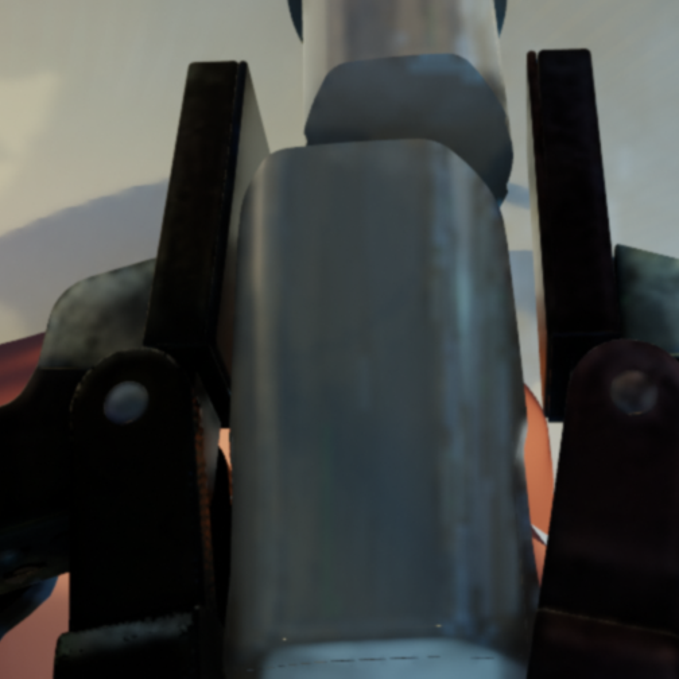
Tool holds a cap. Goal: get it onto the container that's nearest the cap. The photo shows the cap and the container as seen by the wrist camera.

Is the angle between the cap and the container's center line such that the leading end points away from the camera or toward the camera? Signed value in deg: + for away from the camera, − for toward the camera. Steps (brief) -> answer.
Leading end at [374, 239]
30 mm back along its center line: [382, 526]
If it were straight, that would be at [384, 516]
The difference has a component of 11.0 px away from the camera
At about 3.64 px/mm, that's 11.0 / 3.64 = 3.0 mm
Its rear end leans asin(3.0 / 30) = 6° that way, so its leading end points toward the camera
Answer: -6
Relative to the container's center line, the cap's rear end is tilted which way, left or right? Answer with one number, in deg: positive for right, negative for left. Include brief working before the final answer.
Leading end at [374, 239]
30 mm back along its center line: [382, 526]
If it were straight, that would be at [384, 516]
The difference has a component of 3.3 px left
At about 10.42 px/mm, that's 3.3 / 10.42 = 0.3 mm
Its rear end leans asin(0.3 / 30) = 1° that way, so its leading end points right
Answer: -1
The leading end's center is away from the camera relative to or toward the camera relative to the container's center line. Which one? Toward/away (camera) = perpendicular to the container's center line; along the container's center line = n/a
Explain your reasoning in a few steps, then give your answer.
Leading end at [374, 239], container at [408, 164]
Gap along the axis ≈ 10.8 mm
Pushed straight on, it lands at [371, 158]
Its miss has a component of 7.8 px toward the camera
Scale that way ≈ 4.8 px/mm
Offset = 7.8 / 4.8 = 1.6 mm
Answer: Toward
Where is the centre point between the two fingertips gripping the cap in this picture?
[393, 96]
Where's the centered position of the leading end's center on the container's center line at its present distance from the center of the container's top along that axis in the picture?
[413, 245]
